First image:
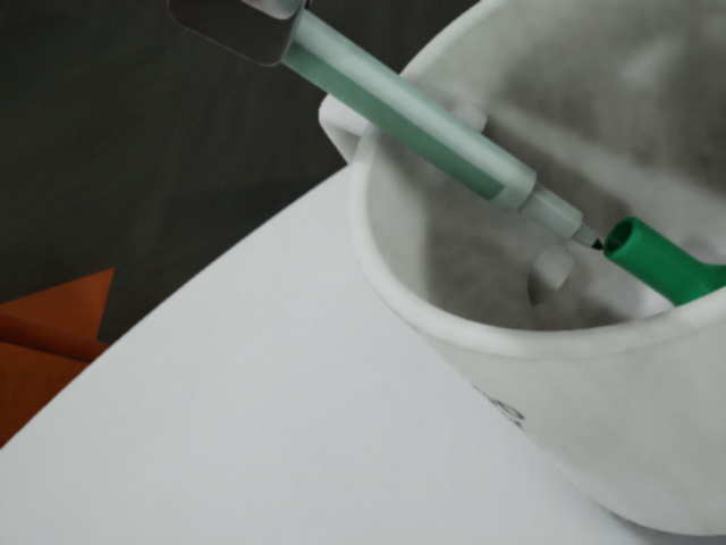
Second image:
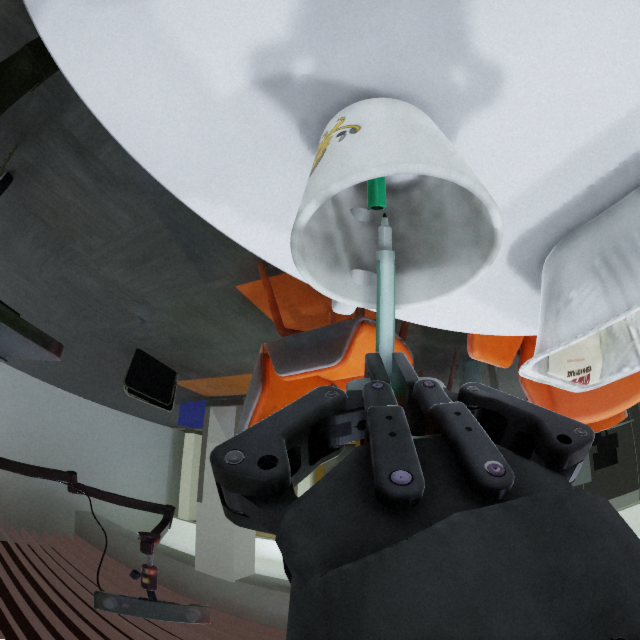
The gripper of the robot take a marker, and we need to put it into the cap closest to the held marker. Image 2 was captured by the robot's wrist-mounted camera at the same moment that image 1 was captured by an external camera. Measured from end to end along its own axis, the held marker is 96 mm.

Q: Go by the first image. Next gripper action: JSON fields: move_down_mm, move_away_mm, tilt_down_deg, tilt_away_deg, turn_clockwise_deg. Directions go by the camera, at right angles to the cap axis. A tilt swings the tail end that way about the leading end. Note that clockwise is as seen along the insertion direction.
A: {"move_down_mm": -3.9, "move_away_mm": 1.9, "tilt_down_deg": 0, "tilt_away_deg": 0, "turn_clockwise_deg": 0}
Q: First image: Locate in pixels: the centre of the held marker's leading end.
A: (602, 248)
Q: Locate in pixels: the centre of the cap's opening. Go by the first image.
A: (619, 236)
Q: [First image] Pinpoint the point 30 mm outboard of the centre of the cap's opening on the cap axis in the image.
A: (503, 156)
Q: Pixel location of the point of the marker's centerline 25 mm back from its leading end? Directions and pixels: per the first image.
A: (505, 182)
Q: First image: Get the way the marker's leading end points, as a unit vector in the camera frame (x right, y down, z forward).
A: [0.82, 0.51, 0.27]
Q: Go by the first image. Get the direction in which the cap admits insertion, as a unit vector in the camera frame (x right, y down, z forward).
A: [0.82, 0.51, 0.27]
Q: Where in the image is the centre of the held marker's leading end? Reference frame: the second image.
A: (384, 212)
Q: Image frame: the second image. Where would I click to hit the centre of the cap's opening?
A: (377, 207)
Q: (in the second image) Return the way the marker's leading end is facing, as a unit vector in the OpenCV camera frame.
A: [0.00, -1.00, -0.06]
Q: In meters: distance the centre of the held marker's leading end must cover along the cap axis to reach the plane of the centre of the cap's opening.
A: 0.0023 m
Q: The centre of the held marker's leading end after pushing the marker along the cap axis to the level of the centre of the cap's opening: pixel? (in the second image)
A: (384, 208)
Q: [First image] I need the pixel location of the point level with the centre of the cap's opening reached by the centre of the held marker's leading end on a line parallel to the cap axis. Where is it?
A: (611, 254)
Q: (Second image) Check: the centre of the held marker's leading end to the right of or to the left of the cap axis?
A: right
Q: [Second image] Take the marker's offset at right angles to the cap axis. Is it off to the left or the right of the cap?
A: right
